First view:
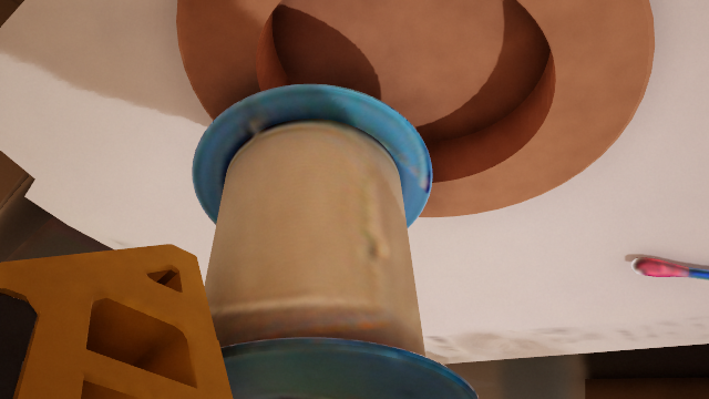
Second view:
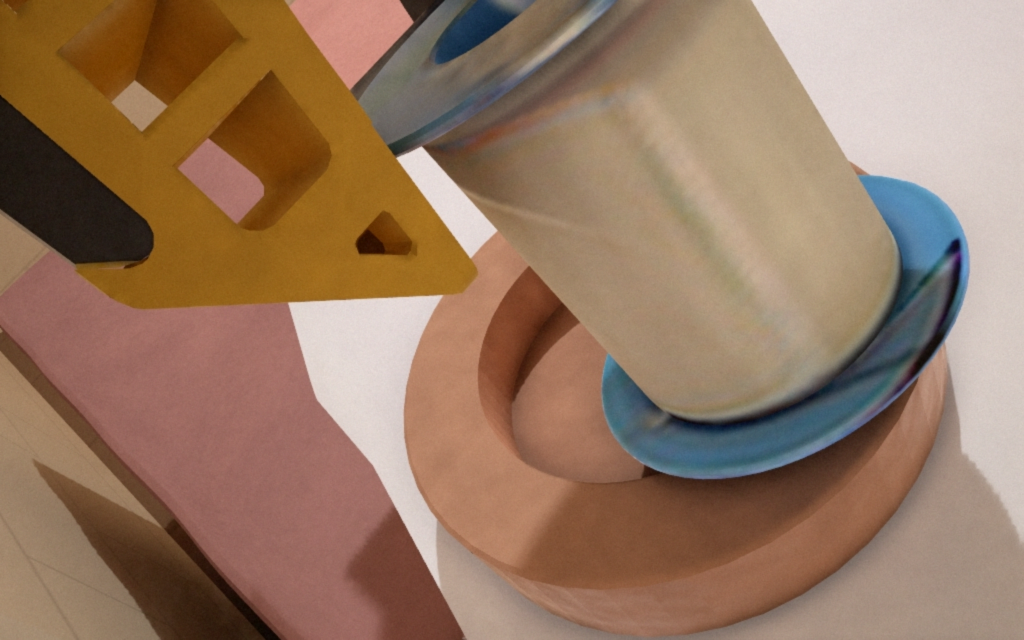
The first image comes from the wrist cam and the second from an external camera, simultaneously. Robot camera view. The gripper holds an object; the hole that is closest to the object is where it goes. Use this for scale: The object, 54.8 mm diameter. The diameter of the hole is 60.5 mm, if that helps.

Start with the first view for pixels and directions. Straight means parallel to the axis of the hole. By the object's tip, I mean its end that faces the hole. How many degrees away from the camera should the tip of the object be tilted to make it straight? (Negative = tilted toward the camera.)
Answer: -12.2°

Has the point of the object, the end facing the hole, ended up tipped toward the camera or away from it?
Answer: Away from it

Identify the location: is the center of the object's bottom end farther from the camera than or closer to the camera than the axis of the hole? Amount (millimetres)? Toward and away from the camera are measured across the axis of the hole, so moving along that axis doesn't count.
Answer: 23.6 mm farther

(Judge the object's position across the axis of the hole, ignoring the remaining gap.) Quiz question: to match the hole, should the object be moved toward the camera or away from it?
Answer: Toward it
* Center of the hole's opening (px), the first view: x=399, y=95
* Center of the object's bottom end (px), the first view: x=314, y=184
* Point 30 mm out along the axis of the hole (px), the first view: x=381, y=215
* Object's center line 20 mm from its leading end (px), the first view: x=312, y=250
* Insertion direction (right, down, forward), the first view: [0.16, -0.81, 0.56]
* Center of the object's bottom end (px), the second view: x=765, y=317
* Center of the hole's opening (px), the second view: x=631, y=323
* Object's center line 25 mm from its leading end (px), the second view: x=671, y=192
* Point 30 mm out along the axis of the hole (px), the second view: x=557, y=204
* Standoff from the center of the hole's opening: 10.0 mm
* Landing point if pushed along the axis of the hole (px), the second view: x=782, y=357
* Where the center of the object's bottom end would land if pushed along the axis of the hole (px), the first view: x=322, y=151

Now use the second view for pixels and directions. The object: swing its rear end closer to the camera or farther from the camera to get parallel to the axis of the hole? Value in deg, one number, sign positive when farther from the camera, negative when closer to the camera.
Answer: -12.8

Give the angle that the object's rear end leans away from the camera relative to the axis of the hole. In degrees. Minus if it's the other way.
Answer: 12.8
